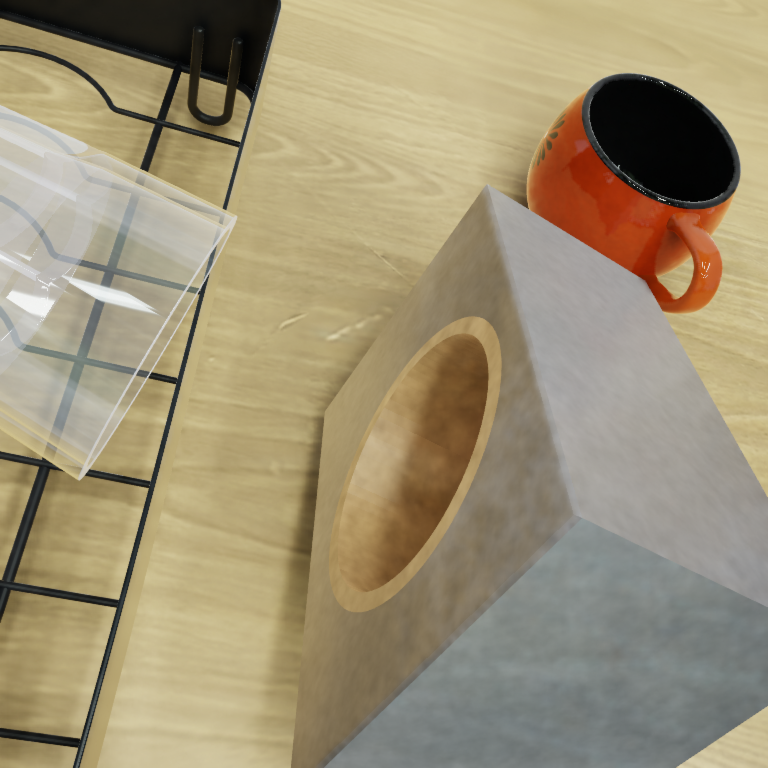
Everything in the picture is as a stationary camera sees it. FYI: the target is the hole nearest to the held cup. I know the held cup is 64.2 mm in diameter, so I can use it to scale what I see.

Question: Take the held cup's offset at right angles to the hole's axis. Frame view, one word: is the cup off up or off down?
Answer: down

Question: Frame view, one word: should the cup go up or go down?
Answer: up

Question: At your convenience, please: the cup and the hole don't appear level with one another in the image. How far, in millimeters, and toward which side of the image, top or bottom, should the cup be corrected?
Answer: Toward the top, 0.9 mm

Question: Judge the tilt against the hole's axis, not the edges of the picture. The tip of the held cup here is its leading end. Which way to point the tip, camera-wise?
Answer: Away from the camera.

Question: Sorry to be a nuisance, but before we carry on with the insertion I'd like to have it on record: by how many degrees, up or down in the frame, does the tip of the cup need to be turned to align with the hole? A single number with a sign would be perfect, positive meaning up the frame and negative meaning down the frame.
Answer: +4.5°

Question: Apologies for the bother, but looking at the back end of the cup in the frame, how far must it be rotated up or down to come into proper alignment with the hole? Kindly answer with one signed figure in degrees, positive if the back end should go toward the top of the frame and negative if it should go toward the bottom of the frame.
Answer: -4.5°
